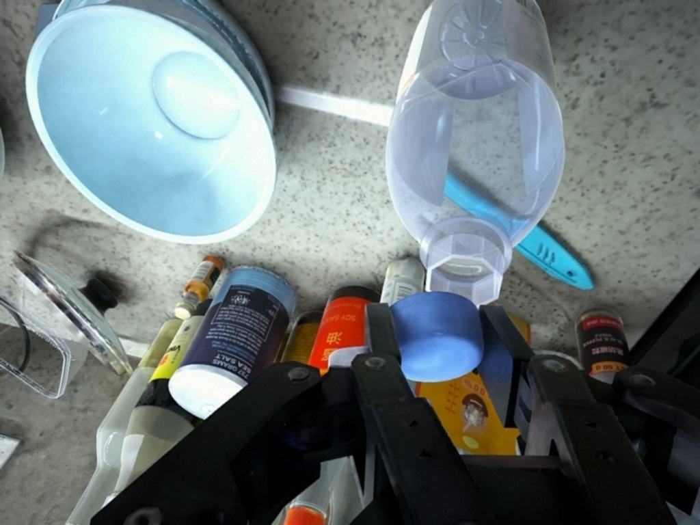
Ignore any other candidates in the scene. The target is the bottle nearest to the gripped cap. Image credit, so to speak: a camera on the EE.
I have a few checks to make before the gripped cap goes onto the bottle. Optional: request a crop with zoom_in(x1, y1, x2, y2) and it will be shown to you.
zoom_in(300, 230, 550, 480)
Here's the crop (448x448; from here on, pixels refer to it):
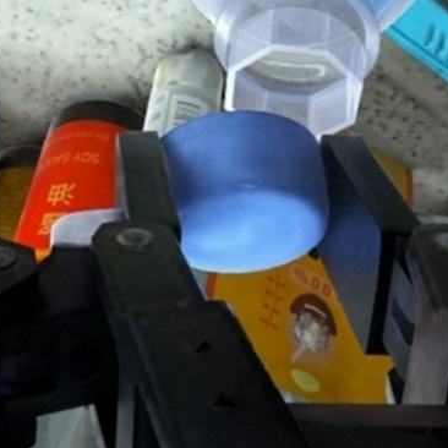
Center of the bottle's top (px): (291, 96)
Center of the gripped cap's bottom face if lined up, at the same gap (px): (288, 148)
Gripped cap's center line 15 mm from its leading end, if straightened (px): (225, 225)
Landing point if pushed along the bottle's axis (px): (239, 111)

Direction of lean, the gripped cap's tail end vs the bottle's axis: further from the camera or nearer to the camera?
Further

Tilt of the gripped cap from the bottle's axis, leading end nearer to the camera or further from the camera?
Nearer
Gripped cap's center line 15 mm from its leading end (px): (241, 233)
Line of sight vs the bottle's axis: 43°

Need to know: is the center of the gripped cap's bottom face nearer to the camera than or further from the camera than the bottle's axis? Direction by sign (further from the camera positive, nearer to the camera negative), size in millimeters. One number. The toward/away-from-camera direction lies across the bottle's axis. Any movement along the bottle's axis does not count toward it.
5

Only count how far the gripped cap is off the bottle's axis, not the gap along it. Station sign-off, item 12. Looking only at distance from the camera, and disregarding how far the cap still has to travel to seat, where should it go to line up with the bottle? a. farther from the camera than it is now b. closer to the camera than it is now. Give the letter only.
b

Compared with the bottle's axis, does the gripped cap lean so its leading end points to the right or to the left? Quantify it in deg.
Left, 11°

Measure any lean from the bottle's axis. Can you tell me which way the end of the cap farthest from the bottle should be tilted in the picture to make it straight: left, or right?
Left

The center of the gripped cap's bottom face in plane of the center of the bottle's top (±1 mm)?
No
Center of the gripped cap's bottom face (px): (233, 162)
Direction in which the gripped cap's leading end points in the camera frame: [0.00, -0.75, 0.66]
